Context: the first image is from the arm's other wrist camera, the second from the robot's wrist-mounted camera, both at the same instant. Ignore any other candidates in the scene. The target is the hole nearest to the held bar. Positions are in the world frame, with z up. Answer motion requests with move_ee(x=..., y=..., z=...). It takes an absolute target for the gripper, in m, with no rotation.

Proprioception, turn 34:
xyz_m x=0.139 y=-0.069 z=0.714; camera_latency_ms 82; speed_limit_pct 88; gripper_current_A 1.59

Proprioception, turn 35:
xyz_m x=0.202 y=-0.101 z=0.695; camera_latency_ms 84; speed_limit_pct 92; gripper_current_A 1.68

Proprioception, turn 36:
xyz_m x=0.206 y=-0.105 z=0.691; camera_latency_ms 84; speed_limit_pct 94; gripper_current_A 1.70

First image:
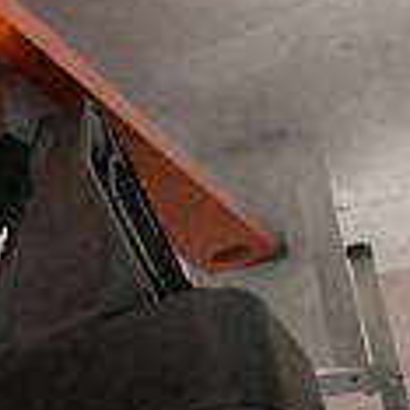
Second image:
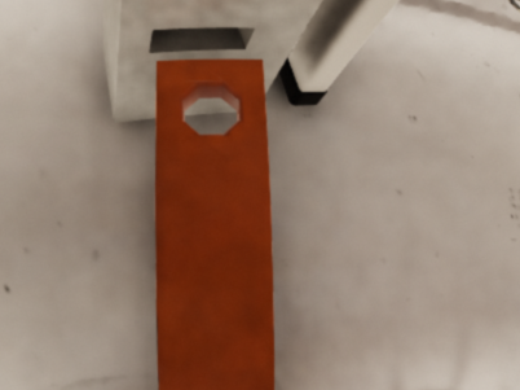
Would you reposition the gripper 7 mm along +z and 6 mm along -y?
move_ee(x=0.206, y=-0.111, z=0.698)
